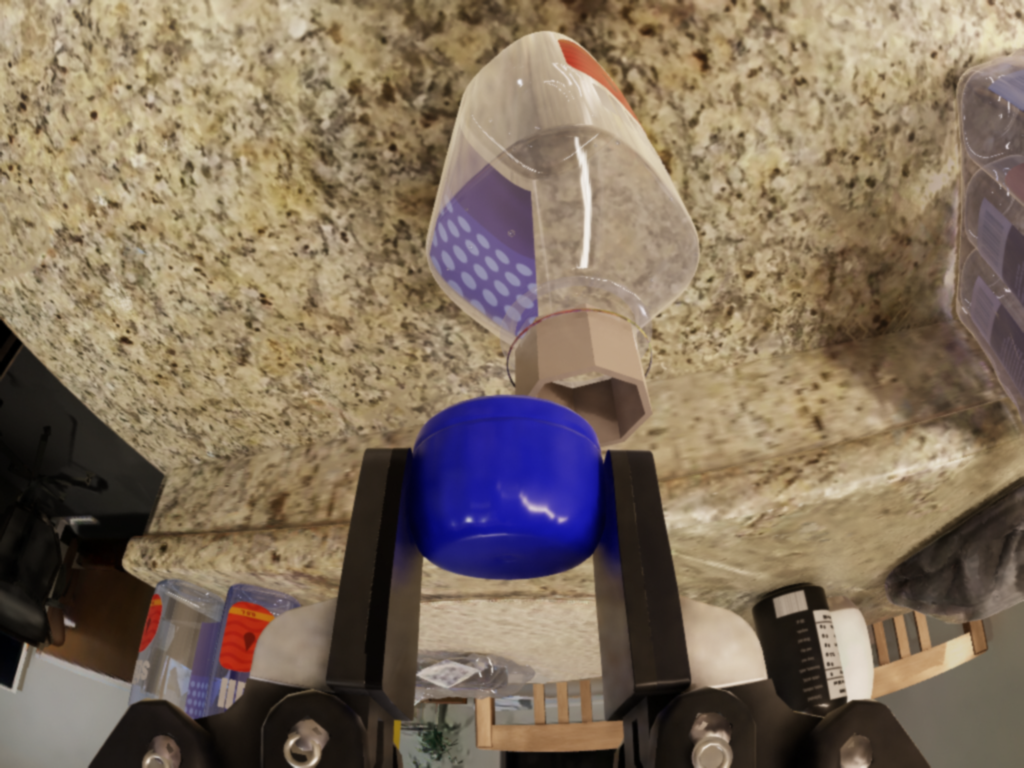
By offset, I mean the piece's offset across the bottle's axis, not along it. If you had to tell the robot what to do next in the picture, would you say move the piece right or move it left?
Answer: I'd say move it right.
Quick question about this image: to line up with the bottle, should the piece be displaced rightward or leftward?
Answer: It should be displaced rightward.
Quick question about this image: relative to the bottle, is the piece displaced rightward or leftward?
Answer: It's displaced leftward.
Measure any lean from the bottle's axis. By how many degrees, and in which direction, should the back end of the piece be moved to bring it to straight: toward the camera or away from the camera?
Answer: 4.3°, toward the camera
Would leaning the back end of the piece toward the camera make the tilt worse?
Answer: No
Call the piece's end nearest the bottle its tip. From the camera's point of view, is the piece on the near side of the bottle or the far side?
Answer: The near side.
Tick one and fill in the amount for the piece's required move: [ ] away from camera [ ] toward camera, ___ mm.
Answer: Away from camera, 5.9 mm
